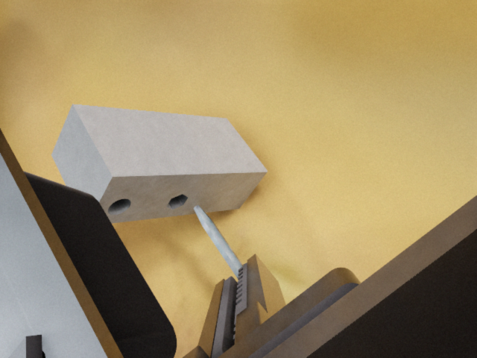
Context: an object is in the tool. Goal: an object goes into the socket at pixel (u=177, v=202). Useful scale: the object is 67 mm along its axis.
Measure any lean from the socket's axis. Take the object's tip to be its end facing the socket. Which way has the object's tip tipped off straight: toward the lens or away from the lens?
Toward the lens, by 5°.

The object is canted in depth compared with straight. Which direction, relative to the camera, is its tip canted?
Toward the camera

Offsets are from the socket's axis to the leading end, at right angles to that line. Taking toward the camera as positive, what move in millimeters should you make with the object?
8.0 mm

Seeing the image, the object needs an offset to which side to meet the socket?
The left

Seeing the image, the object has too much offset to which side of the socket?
The right
